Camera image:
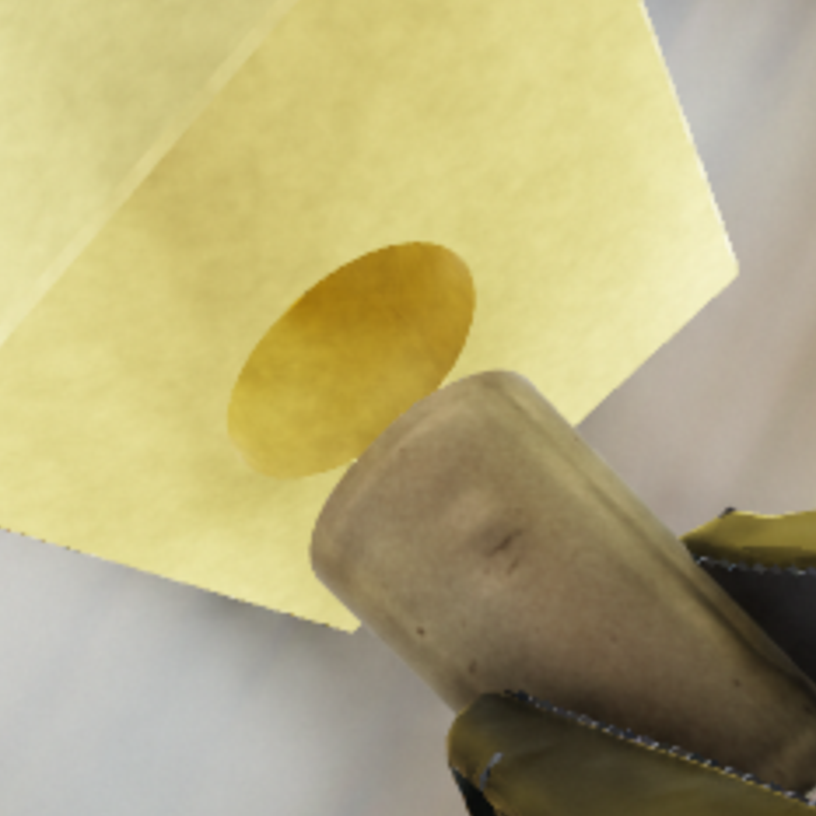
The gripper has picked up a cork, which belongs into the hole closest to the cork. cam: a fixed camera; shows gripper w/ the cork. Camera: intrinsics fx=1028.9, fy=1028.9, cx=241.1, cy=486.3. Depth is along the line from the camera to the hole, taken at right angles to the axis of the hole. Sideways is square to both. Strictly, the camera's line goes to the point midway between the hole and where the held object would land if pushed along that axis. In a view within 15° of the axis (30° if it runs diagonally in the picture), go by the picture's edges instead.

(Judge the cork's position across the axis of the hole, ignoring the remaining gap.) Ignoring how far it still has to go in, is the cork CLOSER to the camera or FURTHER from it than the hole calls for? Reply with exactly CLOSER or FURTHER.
CLOSER
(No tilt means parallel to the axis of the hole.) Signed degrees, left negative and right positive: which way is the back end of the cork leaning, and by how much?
+3°
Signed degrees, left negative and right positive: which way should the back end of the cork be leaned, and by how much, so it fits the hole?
-3°
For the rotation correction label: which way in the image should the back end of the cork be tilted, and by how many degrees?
Left, 3°
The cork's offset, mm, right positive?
-2 mm
